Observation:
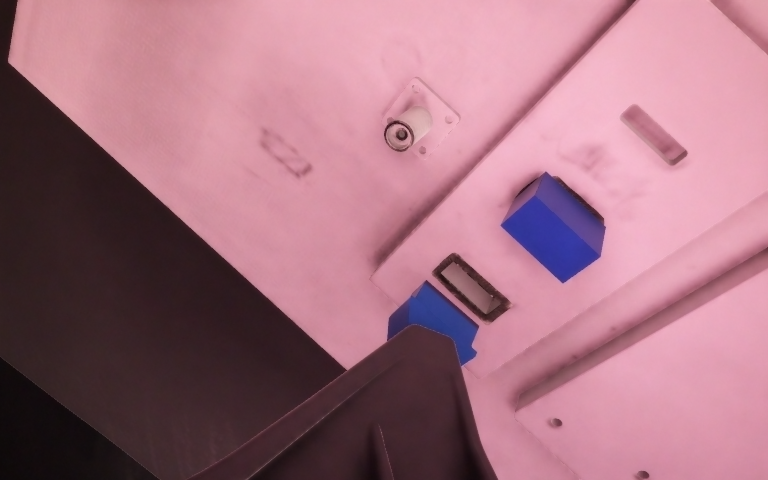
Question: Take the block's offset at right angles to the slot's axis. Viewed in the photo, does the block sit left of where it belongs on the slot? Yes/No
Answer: Yes
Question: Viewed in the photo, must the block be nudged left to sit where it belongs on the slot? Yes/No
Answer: No
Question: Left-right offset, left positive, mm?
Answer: 3.3 mm
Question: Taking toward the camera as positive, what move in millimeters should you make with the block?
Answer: -6.6 mm
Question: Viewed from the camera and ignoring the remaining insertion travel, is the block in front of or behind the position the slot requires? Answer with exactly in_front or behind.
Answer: in_front
